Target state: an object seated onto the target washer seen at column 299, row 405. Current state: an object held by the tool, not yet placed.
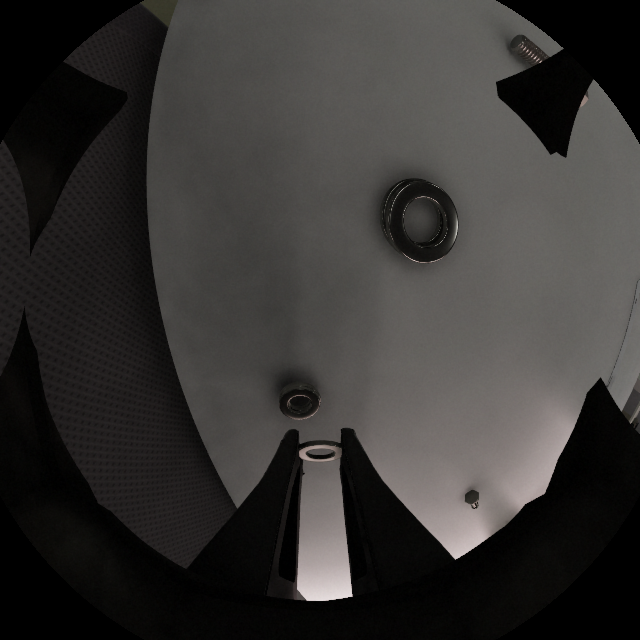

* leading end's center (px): (320, 450)
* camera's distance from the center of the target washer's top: 12.1 cm
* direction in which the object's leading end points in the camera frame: [-0.02, -0.61, 0.79]
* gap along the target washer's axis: 27 mm
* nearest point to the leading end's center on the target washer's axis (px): (304, 448)
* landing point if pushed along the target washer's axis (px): (312, 407)
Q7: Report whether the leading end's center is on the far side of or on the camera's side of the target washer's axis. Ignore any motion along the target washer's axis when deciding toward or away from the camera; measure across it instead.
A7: far side
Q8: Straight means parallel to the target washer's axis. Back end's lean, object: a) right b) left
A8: b
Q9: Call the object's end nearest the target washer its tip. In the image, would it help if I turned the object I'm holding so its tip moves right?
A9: No
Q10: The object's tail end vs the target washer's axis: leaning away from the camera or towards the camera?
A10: away
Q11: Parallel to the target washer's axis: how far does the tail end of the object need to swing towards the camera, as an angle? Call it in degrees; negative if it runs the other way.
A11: +17
